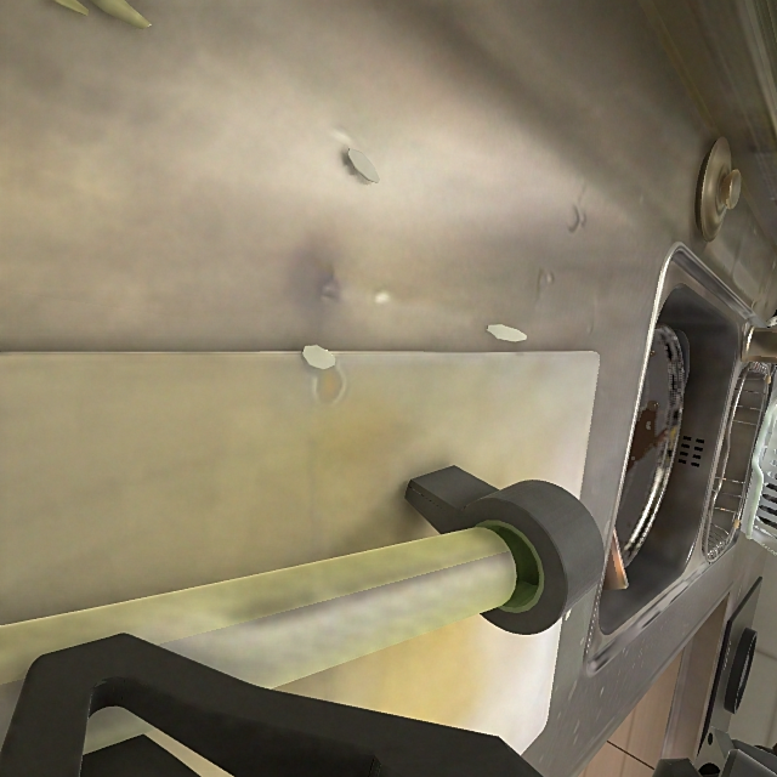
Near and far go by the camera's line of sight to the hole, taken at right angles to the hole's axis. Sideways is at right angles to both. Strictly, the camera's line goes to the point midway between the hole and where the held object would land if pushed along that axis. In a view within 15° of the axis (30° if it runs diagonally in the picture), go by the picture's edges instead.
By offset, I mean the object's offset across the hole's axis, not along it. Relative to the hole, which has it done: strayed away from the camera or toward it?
away

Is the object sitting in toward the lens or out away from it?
out

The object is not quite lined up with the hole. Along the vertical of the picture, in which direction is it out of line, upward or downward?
Upward

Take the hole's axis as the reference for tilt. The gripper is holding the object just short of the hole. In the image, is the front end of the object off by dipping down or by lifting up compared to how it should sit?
down
